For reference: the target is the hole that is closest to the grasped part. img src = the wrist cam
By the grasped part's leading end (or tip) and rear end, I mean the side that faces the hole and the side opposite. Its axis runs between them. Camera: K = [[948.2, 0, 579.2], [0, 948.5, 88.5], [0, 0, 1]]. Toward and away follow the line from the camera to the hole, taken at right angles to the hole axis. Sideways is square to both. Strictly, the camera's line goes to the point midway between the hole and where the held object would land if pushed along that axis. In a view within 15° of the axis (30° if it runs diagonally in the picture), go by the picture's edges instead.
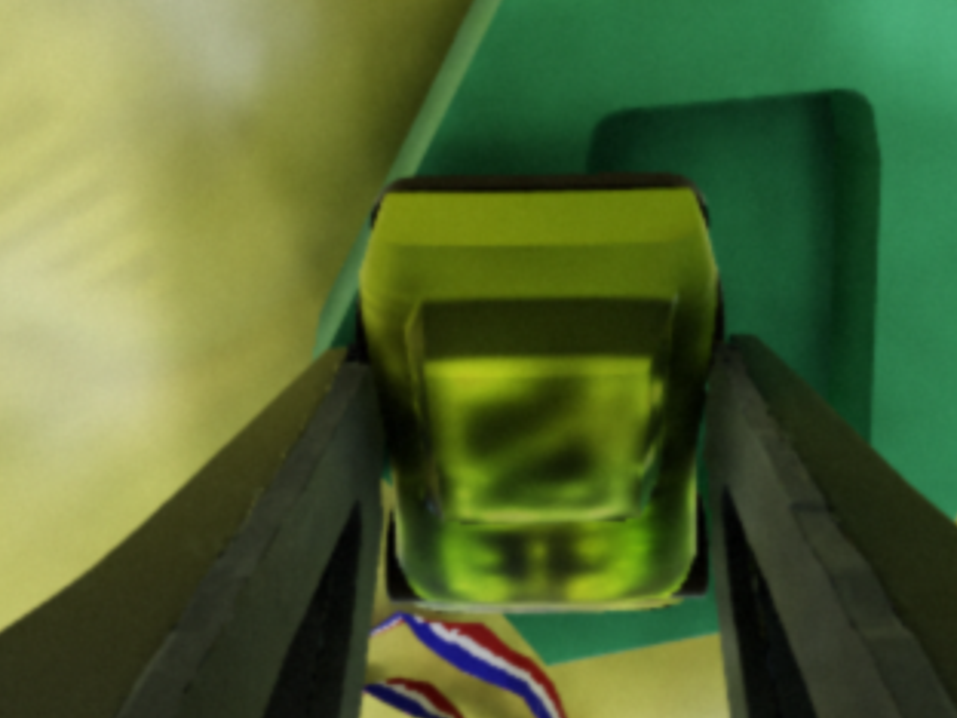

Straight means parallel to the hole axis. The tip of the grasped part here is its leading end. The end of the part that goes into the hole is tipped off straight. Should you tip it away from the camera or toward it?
away
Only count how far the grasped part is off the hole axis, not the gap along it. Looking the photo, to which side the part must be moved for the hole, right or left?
Right
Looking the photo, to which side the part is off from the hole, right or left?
Left
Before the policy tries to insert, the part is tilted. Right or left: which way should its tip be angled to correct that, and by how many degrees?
Left, 13 degrees
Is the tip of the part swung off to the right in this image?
Yes.
